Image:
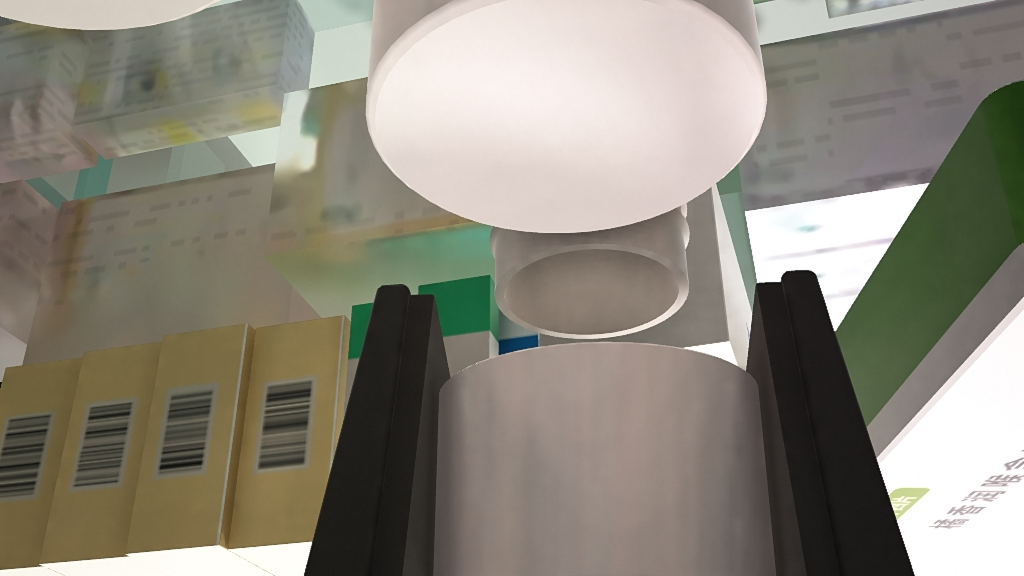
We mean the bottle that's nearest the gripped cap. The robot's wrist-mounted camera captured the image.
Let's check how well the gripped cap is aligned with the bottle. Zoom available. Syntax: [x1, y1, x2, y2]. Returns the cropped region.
[220, 16, 780, 576]
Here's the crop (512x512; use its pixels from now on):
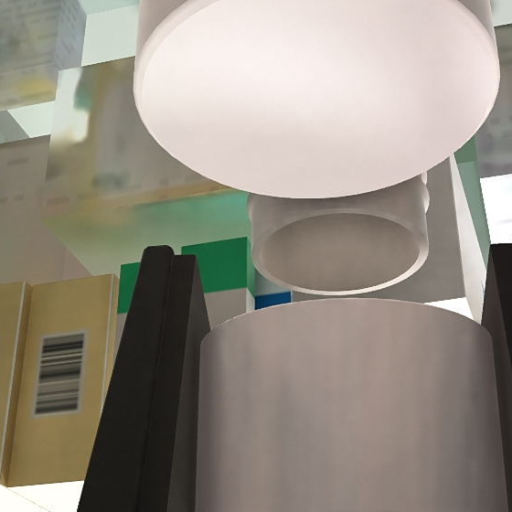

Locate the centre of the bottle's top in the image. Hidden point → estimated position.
(339, 255)

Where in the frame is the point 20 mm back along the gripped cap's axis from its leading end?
(349, 495)

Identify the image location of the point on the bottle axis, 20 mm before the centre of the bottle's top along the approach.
(345, 382)

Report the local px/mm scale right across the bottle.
6.8

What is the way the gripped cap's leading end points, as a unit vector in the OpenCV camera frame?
[0.00, -0.91, 0.41]

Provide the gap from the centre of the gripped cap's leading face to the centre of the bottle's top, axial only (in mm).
15.3 mm

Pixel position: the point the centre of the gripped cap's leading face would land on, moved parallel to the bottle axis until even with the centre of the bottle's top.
(340, 254)

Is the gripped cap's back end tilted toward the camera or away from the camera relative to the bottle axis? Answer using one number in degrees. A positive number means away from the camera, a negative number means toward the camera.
5

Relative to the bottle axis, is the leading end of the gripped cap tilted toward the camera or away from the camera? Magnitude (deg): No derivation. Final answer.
Toward, 5°

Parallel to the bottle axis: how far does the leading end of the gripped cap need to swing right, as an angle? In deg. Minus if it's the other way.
-1

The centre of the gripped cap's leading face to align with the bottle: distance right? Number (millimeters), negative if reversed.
-0.1

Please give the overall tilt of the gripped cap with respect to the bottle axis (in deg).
5°
